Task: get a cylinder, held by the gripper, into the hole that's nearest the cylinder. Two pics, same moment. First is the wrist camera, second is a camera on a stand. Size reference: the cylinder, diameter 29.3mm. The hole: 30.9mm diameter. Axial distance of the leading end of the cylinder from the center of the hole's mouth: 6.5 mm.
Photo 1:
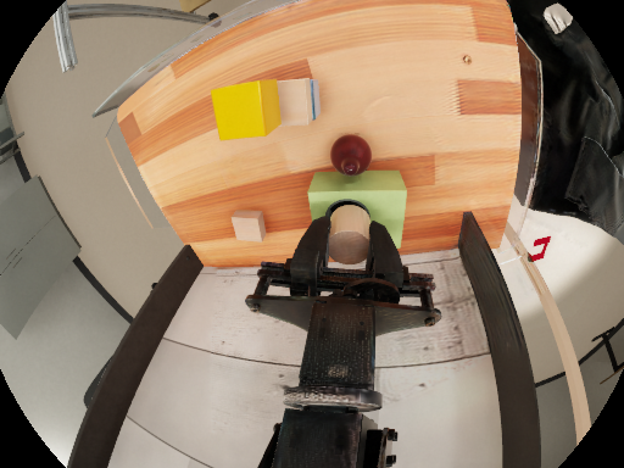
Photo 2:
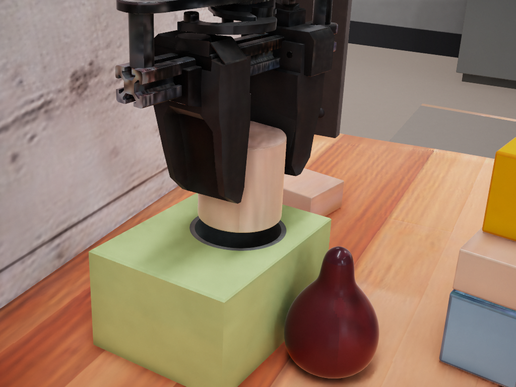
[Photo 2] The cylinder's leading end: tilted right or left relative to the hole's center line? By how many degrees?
left, 0.1 deg

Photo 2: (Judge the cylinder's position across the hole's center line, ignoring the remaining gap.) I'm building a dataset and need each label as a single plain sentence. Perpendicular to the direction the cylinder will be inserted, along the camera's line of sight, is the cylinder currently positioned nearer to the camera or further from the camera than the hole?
It is positioned nearer to the camera.
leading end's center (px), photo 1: (350, 221)
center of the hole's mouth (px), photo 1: (347, 218)
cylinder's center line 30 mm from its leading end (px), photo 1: (348, 248)
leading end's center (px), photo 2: (239, 214)
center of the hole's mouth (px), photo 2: (238, 227)
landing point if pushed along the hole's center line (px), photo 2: (239, 231)
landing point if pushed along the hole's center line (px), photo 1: (350, 216)
